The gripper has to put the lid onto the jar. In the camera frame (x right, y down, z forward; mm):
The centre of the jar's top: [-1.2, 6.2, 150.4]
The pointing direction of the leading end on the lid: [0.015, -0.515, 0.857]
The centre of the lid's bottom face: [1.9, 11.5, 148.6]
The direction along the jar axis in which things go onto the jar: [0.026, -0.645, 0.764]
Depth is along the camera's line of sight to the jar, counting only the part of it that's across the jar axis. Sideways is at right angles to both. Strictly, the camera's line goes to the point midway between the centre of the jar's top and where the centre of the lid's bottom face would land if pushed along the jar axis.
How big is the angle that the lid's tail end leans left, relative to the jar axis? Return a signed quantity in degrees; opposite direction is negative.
0
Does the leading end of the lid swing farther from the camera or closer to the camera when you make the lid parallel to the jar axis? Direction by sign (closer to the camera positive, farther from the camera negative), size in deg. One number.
9
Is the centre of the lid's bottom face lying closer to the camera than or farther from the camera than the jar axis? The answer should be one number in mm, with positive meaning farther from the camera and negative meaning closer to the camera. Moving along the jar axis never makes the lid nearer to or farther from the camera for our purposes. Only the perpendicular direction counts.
3
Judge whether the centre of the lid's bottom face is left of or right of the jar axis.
Right
